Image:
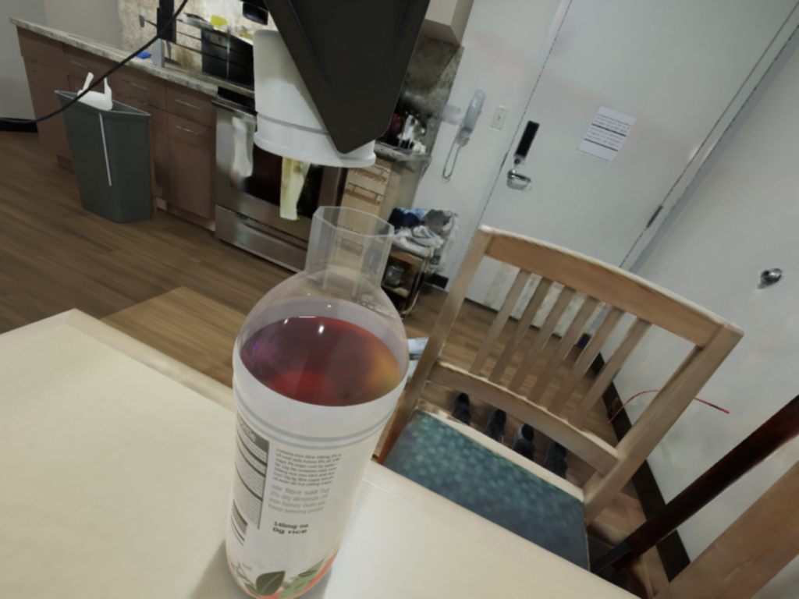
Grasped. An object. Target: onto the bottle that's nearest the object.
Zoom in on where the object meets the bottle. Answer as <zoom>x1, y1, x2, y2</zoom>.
<zoom>120, 0, 480, 360</zoom>
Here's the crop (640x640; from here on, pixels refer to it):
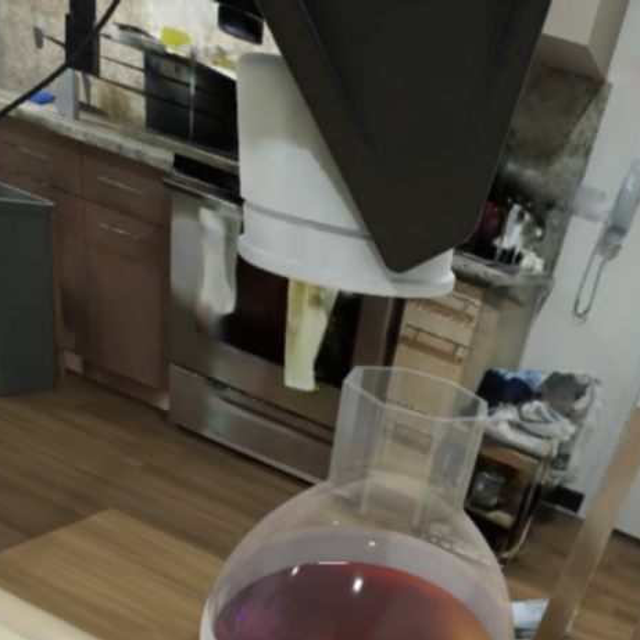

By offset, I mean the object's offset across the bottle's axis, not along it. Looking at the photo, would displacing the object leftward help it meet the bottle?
No

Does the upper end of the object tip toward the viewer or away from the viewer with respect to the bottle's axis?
toward

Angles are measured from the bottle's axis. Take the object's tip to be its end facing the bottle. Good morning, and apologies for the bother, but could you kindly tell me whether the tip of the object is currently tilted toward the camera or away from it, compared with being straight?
Away

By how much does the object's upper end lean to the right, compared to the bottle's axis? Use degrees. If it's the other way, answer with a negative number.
-5

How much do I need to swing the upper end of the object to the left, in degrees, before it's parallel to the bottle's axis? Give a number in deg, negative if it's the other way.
-5

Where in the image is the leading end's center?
x=351, y=269

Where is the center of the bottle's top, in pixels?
x=420, y=391

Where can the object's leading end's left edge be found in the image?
x=241, y=248

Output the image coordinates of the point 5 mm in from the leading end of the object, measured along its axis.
x=353, y=233

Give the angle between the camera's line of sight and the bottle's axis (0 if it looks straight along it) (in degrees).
73°

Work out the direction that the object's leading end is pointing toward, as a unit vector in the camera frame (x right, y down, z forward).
[-0.19, 0.83, 0.53]

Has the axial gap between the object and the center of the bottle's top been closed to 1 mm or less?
no

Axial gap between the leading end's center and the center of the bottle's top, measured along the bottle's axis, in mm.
16.0 mm

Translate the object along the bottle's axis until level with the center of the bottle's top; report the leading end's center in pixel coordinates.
x=335, y=369

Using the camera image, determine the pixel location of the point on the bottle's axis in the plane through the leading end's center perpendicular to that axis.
x=442, y=296
